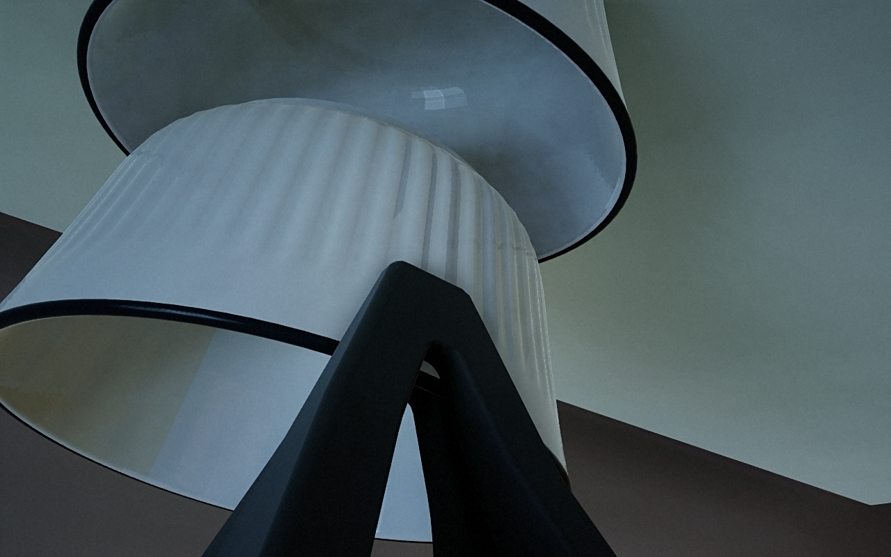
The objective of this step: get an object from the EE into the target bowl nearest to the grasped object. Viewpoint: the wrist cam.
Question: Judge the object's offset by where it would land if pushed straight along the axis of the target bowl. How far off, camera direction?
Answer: 18 mm too far from the camera.

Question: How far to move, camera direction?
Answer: 18 mm toward the camera.

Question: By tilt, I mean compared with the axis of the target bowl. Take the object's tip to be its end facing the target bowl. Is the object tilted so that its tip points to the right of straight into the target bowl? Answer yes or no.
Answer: yes

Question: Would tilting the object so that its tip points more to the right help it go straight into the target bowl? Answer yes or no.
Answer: no

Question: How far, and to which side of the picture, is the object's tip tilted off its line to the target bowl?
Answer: 2.1° to the right

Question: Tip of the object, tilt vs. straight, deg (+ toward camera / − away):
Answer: -3.7°

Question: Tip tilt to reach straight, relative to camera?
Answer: 3.7° toward the camera.
